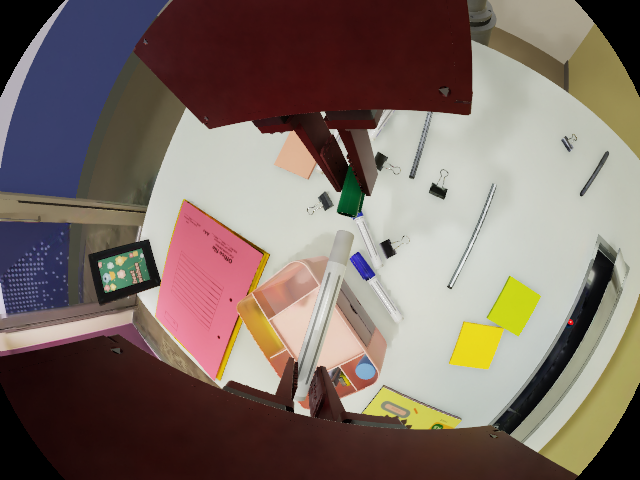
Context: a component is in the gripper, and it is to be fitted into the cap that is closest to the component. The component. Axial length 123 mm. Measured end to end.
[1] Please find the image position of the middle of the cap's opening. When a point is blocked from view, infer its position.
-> [346, 214]
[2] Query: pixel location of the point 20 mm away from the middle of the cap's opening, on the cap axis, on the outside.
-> [340, 240]
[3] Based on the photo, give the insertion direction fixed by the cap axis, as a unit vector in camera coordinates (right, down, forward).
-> [0.24, -0.97, 0.02]
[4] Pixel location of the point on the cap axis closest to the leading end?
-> [342, 233]
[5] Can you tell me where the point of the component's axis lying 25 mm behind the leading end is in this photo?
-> [336, 265]
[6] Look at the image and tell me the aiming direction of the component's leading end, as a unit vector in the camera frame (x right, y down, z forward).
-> [0.29, -0.92, 0.28]
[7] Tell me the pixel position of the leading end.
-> [345, 233]
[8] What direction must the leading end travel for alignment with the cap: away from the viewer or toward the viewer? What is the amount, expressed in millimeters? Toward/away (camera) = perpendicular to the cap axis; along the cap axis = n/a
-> Unclear from this view: somewhere between 5.0 mm toward and 17.0 mm away. A closer look or another angle would help.
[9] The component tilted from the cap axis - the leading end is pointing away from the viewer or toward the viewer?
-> Away
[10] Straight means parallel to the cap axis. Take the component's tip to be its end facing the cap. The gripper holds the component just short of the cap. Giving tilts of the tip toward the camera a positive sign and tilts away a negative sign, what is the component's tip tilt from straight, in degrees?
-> -15.2°
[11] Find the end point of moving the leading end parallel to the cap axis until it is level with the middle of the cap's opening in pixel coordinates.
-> [350, 214]
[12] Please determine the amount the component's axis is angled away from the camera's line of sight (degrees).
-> 70.6
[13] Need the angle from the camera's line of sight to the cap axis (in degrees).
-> 81.5
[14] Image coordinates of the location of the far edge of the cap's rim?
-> [346, 216]
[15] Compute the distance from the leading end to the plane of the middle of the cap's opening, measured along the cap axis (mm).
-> 14.3
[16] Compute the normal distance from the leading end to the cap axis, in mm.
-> 6.7
